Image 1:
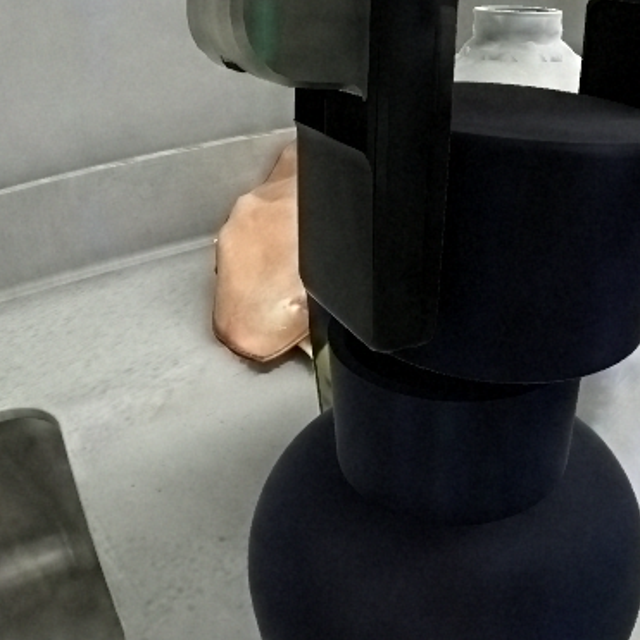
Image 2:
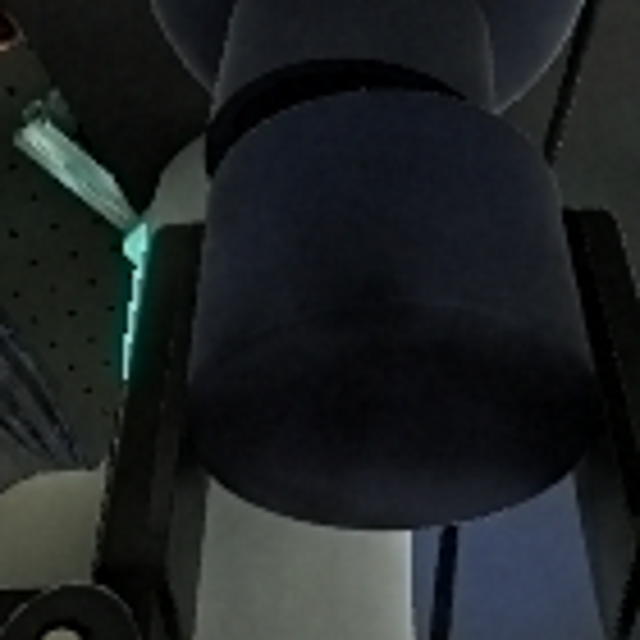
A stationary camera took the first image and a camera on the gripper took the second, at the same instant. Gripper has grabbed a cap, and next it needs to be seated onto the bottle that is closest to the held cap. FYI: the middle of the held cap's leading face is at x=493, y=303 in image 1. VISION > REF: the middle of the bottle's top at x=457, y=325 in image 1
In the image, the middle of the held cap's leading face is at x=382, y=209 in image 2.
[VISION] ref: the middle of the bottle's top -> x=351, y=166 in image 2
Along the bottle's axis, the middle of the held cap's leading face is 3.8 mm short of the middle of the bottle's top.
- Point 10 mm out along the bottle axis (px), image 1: x=458, y=260
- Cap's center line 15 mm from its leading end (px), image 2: x=386, y=321
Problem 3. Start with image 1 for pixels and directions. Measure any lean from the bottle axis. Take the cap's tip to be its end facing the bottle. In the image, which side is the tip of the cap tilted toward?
Left
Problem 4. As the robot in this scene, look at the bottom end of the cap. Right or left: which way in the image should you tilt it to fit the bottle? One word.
right
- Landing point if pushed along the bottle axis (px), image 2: x=383, y=184
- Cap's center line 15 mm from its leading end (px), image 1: x=504, y=199
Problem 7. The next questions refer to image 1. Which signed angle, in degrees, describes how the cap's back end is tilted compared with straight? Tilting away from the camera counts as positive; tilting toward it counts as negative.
+2°
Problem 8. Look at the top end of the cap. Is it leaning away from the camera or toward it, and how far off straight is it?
Away from the camera, 2 degrees
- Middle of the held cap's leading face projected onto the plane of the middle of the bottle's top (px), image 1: x=492, y=327
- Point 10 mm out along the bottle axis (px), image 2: x=346, y=235
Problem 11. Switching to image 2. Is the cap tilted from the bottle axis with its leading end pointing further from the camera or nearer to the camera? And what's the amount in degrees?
0°
